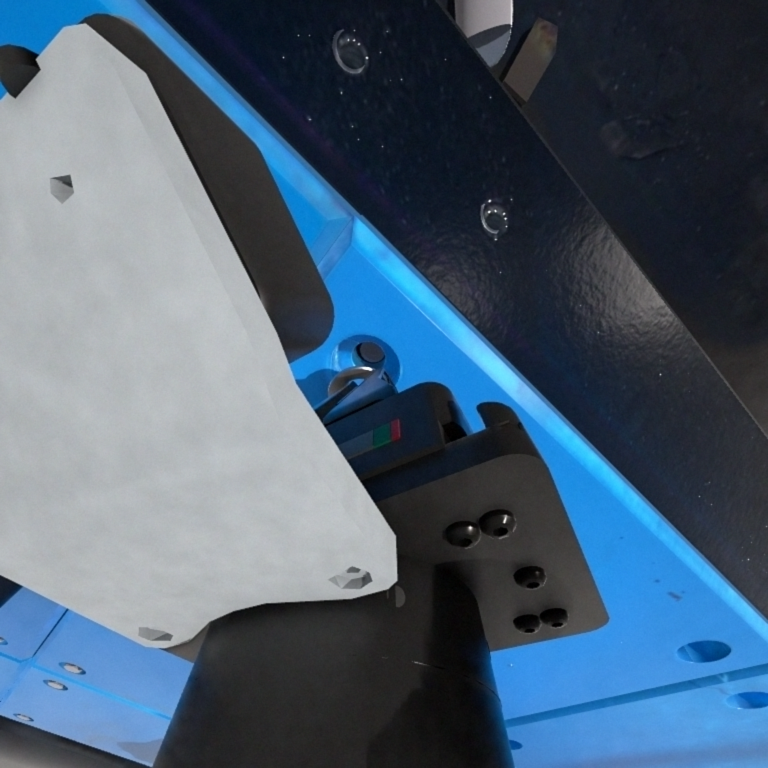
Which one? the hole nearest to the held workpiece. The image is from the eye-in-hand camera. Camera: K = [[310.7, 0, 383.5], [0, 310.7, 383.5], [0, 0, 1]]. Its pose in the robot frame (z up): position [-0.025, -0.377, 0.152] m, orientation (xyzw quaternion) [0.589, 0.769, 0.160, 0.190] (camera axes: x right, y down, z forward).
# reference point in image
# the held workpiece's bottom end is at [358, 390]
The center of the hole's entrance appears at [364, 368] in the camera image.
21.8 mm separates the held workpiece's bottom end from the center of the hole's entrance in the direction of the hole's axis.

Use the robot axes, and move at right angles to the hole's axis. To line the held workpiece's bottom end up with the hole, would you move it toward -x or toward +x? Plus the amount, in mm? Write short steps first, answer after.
Move to the right ≈ -0.9 mm, along [0.11, 0.99, 0.00]
Move away from the viewer ≈ -1.9 mm, along [0.99, -0.11, 0.00]
x: -0.9 × 0.11 + -1.9 × 0.99 = -2.0 mm
=> -x, 2.0 mm
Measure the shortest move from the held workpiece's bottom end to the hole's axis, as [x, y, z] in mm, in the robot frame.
[-2.0, -0.7, 0.0]
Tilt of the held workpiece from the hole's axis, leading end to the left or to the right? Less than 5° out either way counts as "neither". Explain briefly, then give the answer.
Leading end at [358, 390]
10 mm back along its center line: [360, 402]
If it were straight, that would be at [354, 400]
The difference has a component of 6.1 px to the right
At about 2.09 px/mm, that's 6.1 / 2.09 = 2.9 mm
Its rear end leans asin(2.9 / 10) = 17° that way, so its leading end points to the left
=> left
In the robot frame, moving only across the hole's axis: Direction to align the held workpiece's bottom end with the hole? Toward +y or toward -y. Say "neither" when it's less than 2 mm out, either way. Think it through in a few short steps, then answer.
Move to the right ≈ -0.9 mm, along [0.11, 0.99, 0.00]
Move away from the viewer ≈ -1.9 mm, along [0.99, -0.11, 0.00]
y: -0.9 × 0.99 + -1.9 × -0.11 = -0.7 mm
=> neither
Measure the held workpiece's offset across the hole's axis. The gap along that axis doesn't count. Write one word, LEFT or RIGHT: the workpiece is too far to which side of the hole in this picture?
RIGHT
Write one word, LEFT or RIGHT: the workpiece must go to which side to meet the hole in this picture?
LEFT
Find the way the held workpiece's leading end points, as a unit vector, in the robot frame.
[-0.04, -0.29, -0.96]
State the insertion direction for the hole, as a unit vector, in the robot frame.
[0.00, 0.00, -1.00]
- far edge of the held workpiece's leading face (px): [349, 413]
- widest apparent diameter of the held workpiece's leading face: 59 px
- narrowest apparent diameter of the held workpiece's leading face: 48 px
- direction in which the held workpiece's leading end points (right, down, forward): [-0.17, -0.55, 0.81]
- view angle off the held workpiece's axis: 36°
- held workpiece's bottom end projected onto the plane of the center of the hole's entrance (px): [364, 371]
